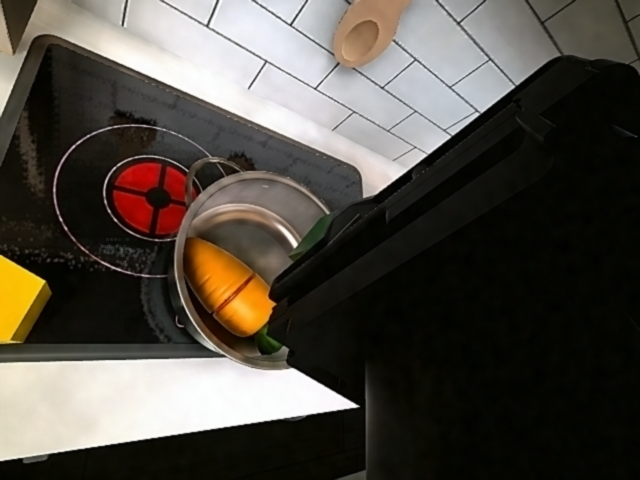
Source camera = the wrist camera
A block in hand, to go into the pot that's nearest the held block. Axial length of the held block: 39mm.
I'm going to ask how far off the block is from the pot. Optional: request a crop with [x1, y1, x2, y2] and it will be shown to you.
[80, 60, 440, 420]
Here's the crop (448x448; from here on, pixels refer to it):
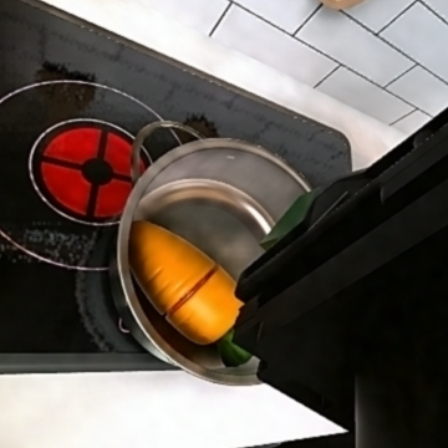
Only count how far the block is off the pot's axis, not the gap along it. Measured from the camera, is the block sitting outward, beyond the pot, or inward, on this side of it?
Outward
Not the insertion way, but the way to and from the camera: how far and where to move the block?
23.2 mm closer to the camera
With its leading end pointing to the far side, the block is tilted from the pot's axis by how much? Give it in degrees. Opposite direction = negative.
5
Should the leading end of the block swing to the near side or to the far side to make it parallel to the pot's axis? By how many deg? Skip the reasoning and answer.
near side, 5°
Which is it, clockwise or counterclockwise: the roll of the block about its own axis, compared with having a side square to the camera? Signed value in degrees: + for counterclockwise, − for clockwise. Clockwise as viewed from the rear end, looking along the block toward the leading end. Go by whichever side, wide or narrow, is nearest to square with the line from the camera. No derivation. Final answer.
29
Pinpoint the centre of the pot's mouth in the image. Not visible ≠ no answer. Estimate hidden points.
x=250, y=252
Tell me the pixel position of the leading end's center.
x=297, y=237
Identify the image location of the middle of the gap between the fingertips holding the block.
x=346, y=203
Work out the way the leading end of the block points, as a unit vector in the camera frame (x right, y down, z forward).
[-0.55, 0.20, 0.81]
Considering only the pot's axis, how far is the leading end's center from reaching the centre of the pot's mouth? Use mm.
9.3 mm
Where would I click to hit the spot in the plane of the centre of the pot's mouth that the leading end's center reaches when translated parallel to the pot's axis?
x=286, y=242
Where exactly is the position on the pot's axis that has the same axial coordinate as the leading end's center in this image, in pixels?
x=260, y=248
